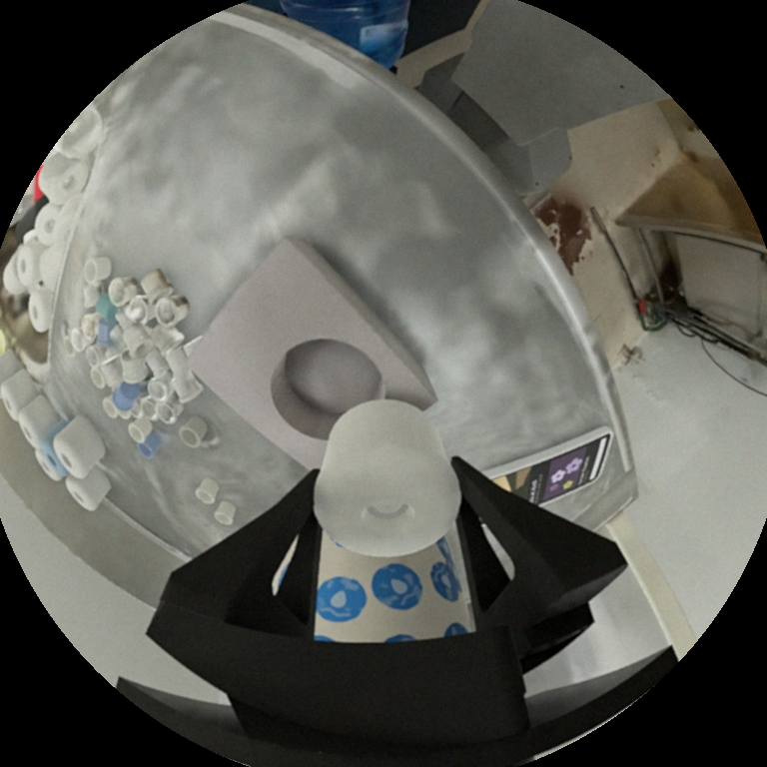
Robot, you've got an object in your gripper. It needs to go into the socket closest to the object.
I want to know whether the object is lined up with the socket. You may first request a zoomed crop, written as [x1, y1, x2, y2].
[210, 320, 590, 700]
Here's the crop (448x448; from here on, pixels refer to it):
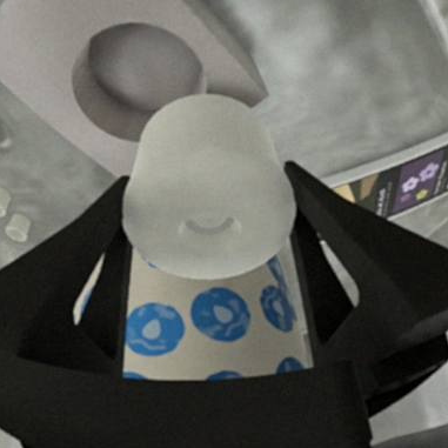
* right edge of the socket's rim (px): (206, 92)
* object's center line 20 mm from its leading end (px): (207, 183)
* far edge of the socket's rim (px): (137, 142)
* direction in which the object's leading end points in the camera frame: [-0.03, -0.32, 0.95]
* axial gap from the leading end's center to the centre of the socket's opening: 15.2 mm
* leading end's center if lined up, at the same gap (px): (132, 107)
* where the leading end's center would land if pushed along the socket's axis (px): (203, 134)

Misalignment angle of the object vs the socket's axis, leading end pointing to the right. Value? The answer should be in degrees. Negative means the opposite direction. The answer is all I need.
2

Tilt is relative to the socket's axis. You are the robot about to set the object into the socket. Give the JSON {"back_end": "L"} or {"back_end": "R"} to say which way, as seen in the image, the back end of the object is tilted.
{"back_end": "L"}

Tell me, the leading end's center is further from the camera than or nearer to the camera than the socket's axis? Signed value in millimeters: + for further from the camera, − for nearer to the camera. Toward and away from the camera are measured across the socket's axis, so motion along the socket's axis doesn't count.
22.4

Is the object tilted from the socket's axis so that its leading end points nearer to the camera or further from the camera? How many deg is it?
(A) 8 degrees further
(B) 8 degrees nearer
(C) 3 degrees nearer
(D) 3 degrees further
A
